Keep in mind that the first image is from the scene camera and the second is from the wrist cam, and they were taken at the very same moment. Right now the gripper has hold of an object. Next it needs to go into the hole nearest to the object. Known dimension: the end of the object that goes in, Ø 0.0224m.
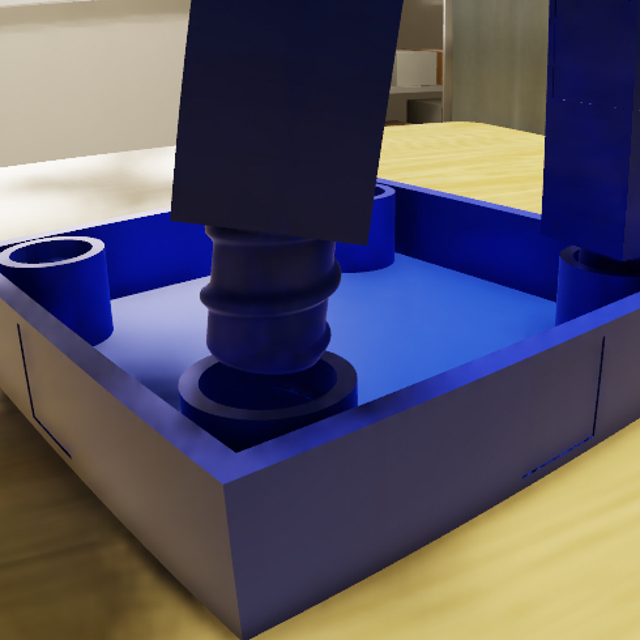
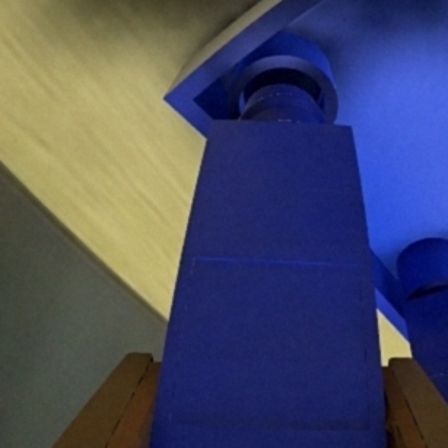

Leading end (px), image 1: (264, 350)
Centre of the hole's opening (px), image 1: (267, 378)
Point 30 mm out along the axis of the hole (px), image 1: (259, 210)
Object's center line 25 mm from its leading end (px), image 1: (278, 210)
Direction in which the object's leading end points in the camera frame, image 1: [-0.15, 0.93, 0.33]
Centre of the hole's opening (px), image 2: (282, 106)
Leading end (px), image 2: (281, 114)
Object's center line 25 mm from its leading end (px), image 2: (278, 173)
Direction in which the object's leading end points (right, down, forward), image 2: [0.05, -0.85, 0.53]
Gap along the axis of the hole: 5.4 mm
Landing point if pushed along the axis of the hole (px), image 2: (281, 106)
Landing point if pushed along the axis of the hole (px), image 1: (266, 379)

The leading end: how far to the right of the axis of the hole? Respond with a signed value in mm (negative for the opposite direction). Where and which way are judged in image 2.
-0.4

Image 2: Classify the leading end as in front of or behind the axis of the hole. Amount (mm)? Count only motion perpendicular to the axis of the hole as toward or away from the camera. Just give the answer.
0.2 mm in front

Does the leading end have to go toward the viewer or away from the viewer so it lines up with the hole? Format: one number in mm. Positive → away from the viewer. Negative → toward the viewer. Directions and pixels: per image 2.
0.2

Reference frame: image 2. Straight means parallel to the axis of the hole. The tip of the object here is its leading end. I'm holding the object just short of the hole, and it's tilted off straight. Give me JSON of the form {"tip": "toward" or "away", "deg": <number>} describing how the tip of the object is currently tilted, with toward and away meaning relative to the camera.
{"tip": "toward", "deg": 8}

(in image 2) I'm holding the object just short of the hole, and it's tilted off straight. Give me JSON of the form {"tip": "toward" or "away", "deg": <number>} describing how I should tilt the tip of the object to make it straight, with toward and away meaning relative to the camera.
{"tip": "away", "deg": 8}

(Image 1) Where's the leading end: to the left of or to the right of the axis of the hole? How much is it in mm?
0.3 mm left

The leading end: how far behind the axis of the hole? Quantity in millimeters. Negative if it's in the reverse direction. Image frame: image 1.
-0.4

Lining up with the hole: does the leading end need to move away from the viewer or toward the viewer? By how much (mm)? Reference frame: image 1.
0.4 mm away
